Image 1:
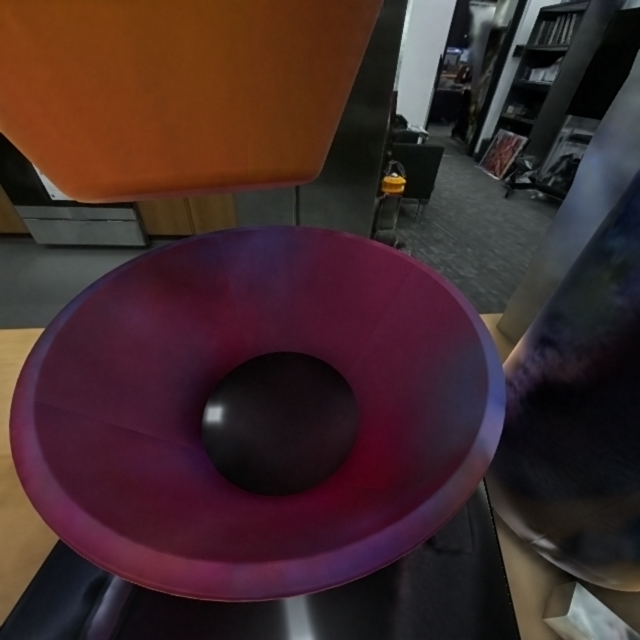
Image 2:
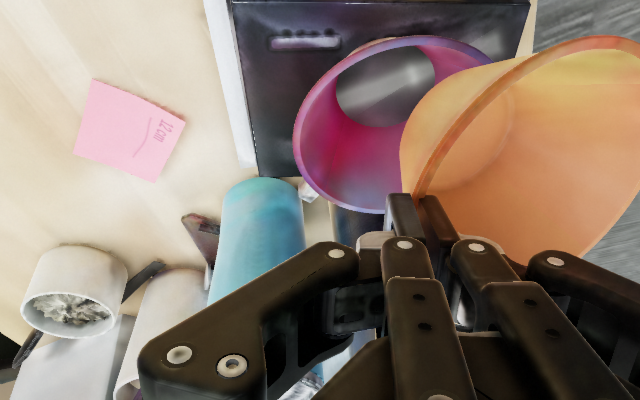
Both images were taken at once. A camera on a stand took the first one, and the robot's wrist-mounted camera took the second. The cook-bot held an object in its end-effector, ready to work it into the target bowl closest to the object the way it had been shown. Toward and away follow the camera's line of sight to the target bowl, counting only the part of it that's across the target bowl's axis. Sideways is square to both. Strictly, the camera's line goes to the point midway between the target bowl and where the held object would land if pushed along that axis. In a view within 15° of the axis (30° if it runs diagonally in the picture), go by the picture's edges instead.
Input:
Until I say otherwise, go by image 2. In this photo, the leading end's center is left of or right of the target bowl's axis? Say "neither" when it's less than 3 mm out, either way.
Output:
Right

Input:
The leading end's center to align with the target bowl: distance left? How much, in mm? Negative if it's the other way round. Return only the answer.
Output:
27

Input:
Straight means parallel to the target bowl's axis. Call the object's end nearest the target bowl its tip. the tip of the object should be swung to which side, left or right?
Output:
right

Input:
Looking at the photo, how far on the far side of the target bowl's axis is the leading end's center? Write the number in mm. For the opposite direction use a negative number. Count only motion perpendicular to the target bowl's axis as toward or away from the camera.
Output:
-14

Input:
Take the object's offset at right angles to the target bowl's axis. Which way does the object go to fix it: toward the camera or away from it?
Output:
Away from the camera, 14 mm.

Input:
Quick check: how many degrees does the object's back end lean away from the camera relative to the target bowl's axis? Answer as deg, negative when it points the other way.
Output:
-2

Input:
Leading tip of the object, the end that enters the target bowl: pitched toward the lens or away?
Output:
Away
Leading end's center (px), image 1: (208, 192)
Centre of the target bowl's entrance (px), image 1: (280, 313)
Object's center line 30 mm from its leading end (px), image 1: (178, 58)
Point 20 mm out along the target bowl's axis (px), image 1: (276, 251)
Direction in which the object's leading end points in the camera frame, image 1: [0.09, 0.91, 0.40]
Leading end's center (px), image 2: (456, 132)
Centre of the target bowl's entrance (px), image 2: (402, 140)
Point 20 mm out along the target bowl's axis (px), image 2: (409, 164)
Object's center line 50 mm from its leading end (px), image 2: (530, 185)
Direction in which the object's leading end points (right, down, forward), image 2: [-0.36, -0.53, 0.76]
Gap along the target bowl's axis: 26 mm
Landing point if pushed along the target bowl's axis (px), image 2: (442, 101)
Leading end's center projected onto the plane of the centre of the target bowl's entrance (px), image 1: (223, 270)
